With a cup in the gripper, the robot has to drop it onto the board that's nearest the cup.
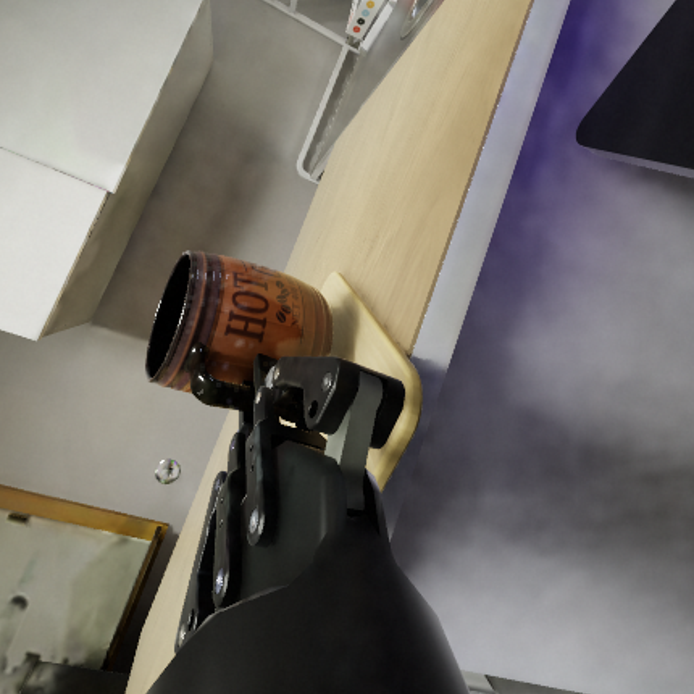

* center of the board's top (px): (319, 378)
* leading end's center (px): (300, 340)
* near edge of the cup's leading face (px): (333, 347)
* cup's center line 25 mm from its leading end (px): (273, 333)
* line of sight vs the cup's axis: 56°
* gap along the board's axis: 31.9 mm
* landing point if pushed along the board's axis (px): (335, 353)
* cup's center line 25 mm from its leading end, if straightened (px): (271, 329)
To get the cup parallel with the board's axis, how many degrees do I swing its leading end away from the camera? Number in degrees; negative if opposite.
-20
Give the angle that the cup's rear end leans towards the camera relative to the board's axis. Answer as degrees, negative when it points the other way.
20
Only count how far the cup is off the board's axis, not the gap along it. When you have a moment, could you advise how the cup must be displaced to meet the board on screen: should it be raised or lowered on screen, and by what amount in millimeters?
Lowered, 23.5 mm
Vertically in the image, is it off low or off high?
High
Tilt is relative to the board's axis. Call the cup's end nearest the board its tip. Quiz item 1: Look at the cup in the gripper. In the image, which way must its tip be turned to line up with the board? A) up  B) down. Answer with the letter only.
B
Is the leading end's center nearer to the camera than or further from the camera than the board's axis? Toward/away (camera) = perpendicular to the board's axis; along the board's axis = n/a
nearer
